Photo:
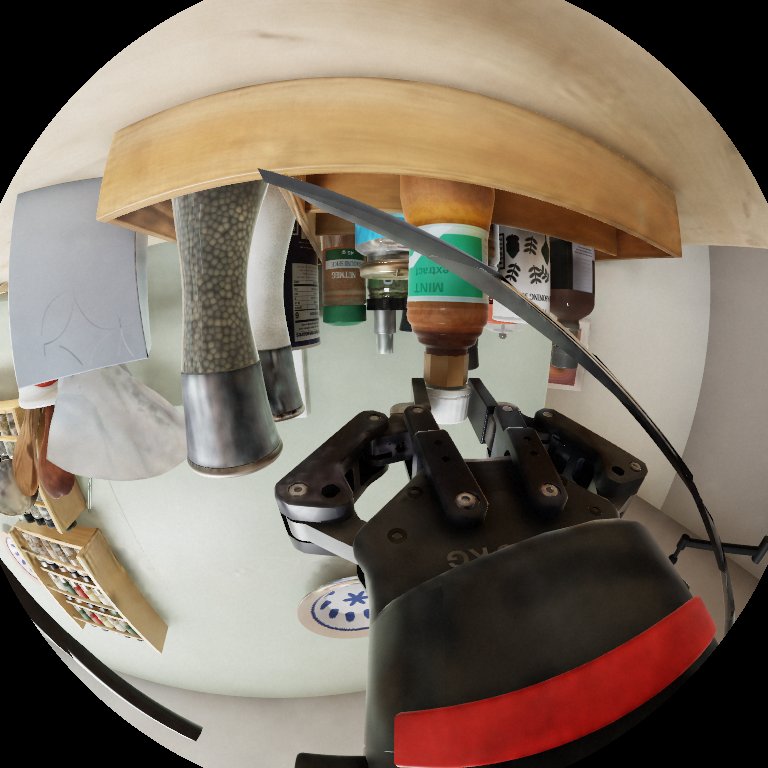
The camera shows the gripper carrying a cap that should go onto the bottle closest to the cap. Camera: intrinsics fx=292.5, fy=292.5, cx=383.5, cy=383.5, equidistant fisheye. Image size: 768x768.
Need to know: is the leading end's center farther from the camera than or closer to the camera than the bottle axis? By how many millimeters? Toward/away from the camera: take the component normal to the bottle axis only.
Unclear from this view: somewhere between 4.0 mm closer and 6.0 mm farther. I'd look again from closer, or from another side.
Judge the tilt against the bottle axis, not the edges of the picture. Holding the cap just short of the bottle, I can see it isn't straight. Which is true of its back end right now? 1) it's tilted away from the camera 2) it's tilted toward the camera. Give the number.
2
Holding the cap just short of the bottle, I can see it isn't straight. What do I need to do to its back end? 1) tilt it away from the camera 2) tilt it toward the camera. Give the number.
1
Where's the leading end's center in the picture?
(445, 385)
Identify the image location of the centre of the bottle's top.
(445, 381)
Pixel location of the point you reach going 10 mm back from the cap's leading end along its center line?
(444, 401)
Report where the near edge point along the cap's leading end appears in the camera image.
(445, 390)
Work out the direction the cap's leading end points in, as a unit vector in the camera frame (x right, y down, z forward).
[0.01, -0.98, -0.20]
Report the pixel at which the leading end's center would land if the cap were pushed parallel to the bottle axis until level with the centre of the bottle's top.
(445, 379)
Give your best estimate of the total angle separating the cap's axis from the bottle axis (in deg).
4
